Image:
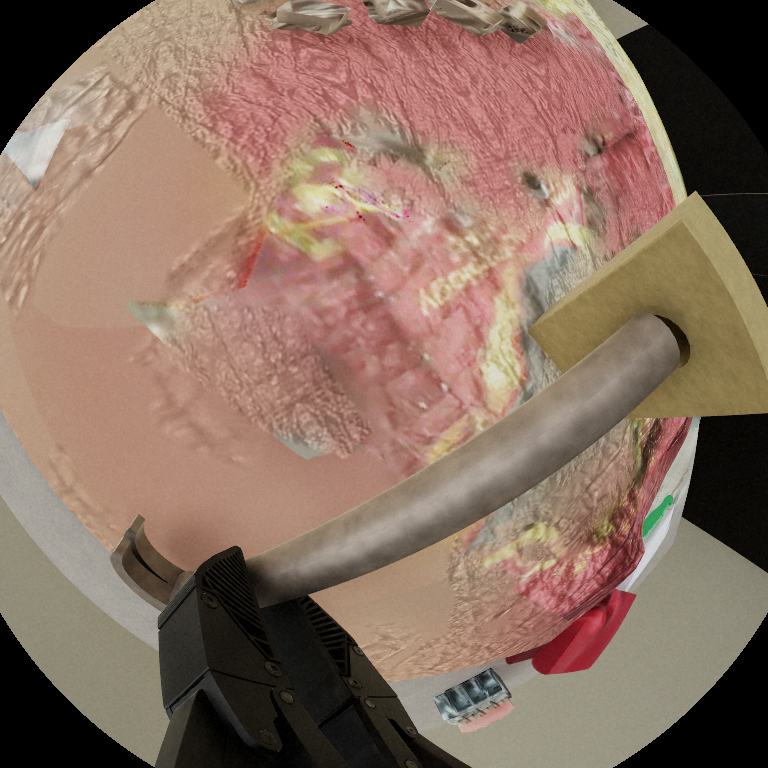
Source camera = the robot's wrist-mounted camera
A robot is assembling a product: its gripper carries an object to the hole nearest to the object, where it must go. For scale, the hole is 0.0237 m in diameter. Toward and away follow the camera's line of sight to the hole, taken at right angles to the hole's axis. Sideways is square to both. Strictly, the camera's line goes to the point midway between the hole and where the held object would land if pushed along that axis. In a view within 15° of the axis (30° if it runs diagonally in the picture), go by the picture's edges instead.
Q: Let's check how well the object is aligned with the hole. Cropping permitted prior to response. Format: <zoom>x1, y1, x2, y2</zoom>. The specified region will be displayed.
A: <zoom>350, 190, 740, 580</zoom>
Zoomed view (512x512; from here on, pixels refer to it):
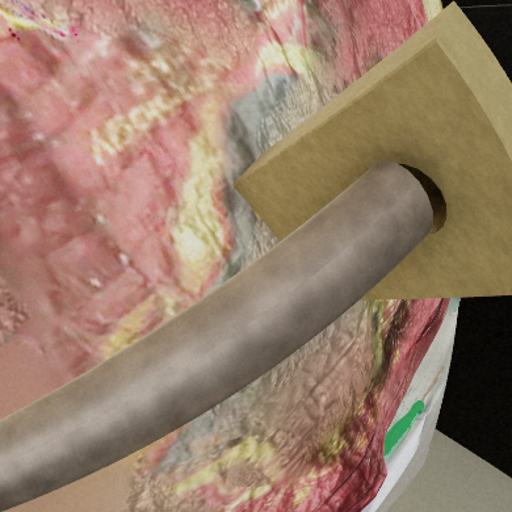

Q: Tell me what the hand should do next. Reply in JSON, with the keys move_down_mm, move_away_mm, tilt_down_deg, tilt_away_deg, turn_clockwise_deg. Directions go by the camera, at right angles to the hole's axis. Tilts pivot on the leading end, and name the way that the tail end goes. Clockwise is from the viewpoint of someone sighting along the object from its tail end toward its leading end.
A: {"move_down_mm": 2.2, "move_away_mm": 4.6, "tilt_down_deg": 14, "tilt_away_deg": -6, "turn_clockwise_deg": 0}

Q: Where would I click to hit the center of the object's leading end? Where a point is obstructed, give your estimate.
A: (400, 200)

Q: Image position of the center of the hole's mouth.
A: (409, 200)

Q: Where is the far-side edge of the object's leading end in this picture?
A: (390, 221)

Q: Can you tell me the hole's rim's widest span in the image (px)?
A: 85 px

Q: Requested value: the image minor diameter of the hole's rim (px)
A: 57 px

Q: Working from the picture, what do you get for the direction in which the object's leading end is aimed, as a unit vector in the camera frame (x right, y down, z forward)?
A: [0.81, -0.56, -0.18]

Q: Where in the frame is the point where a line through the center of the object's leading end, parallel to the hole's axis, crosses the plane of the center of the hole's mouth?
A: (408, 185)

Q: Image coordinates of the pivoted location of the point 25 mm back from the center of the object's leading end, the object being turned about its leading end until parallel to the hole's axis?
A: (357, 269)
